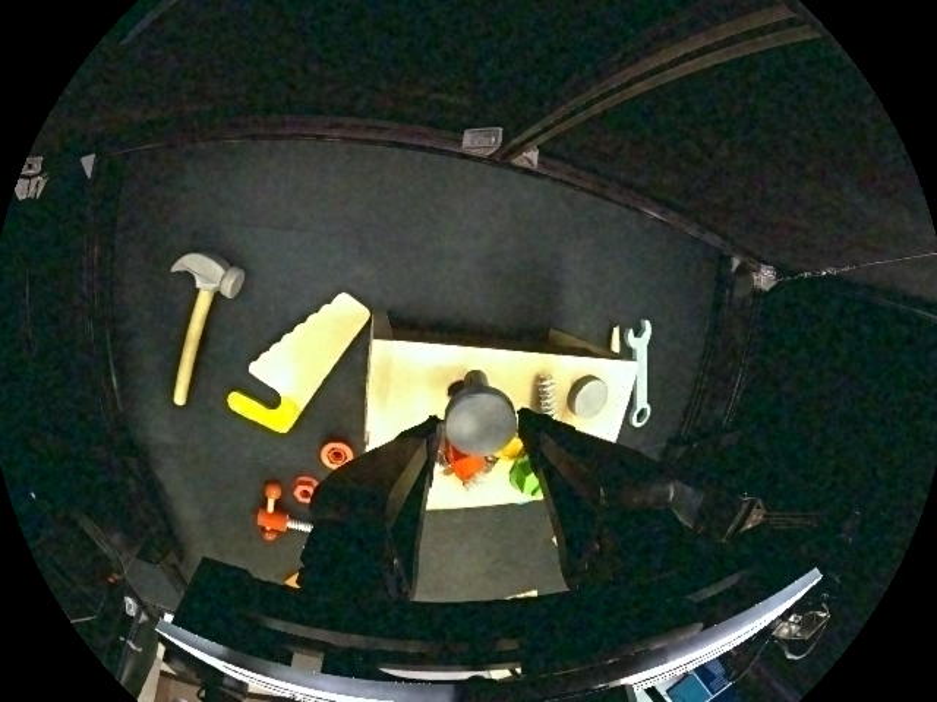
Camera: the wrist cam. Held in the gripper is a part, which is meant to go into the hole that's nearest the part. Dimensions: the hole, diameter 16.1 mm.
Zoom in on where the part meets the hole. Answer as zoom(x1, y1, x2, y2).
zoom(390, 300, 540, 450)
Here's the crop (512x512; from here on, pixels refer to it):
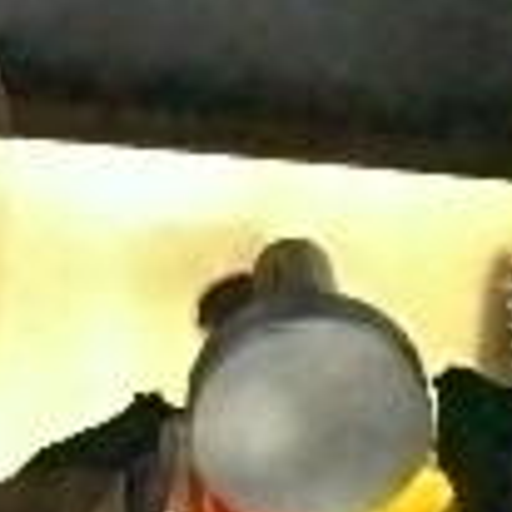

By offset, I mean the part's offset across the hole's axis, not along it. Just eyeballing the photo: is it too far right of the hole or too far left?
It's too far right.

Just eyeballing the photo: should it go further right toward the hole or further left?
It should go further left.

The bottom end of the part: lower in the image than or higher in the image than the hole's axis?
higher

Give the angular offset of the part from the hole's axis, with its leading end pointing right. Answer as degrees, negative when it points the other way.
+16

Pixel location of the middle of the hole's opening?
(239, 315)

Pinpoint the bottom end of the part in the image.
(293, 274)

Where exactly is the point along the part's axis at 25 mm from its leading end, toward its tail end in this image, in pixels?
(300, 336)

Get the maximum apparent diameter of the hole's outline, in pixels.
88

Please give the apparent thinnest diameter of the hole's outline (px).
77

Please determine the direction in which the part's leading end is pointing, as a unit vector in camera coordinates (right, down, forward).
[-0.02, -0.30, 0.96]

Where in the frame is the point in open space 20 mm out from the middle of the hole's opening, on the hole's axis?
(271, 360)

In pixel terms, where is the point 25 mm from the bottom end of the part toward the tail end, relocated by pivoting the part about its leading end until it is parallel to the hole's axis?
(344, 330)

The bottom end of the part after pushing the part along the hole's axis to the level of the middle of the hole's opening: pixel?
(273, 252)
